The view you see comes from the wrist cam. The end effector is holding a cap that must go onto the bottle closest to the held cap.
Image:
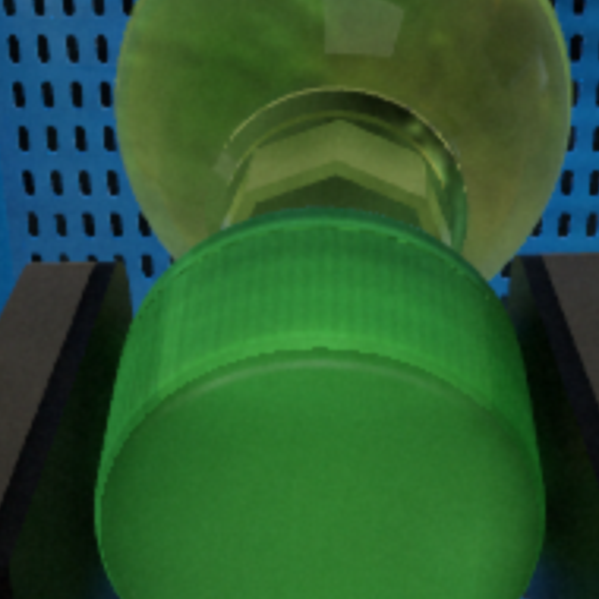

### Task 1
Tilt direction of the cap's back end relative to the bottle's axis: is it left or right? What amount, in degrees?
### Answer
Right, 1.3 degrees

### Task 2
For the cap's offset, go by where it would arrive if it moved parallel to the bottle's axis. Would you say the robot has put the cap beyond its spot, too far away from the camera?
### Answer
No

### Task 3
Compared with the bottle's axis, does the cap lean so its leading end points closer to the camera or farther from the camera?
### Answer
Closer

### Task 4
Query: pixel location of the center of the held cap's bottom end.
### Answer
(322, 388)

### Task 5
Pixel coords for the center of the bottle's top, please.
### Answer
(332, 279)

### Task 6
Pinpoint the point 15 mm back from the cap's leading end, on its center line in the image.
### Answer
(320, 509)

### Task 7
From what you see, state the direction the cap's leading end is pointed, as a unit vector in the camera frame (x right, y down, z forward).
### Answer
[0.00, -0.46, 0.89]

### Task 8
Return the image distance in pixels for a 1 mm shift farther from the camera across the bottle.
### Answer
9.1

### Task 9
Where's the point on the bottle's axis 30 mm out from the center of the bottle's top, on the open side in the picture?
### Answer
(324, 426)

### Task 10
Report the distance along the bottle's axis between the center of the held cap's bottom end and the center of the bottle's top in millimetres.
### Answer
32.1 mm

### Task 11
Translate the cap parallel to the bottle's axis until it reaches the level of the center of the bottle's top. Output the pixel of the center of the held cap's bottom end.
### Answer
(332, 236)

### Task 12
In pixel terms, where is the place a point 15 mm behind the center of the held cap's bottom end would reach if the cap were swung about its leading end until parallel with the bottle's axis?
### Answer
(315, 495)
